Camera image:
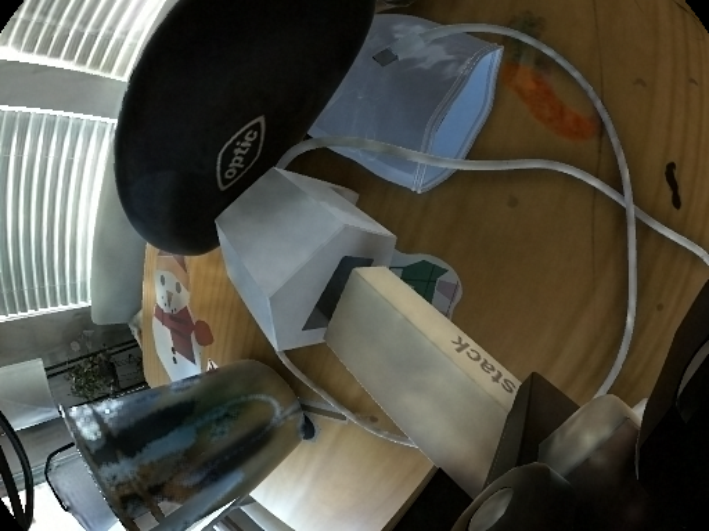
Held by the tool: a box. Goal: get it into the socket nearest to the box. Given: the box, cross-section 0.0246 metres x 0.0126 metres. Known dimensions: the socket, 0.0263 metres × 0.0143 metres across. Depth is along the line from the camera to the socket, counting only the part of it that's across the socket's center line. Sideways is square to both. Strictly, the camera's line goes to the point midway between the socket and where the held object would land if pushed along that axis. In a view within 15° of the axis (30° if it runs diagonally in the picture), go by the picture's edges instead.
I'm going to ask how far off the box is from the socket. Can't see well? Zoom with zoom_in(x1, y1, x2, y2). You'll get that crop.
zoom_in(230, 200, 510, 480)
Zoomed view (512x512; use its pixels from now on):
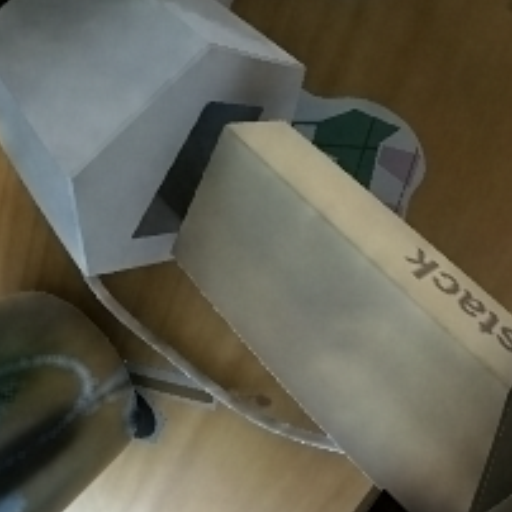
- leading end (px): (224, 187)
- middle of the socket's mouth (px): (197, 173)
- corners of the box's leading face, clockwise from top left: (224, 121), (284, 118), (225, 238), (167, 252)
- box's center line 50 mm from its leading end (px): (474, 433)
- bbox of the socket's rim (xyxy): [130, 100, 265, 239]
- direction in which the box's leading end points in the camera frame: [-0.60, -0.54, 0.59]
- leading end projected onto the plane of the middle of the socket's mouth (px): (205, 167)
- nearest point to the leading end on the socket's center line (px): (217, 193)
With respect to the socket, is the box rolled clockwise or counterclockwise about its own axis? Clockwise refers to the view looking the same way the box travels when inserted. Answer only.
counterclockwise
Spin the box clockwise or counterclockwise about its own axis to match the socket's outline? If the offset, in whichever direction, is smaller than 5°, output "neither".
clockwise
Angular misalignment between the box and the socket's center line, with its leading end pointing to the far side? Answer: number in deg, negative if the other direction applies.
5
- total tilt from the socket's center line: 5°
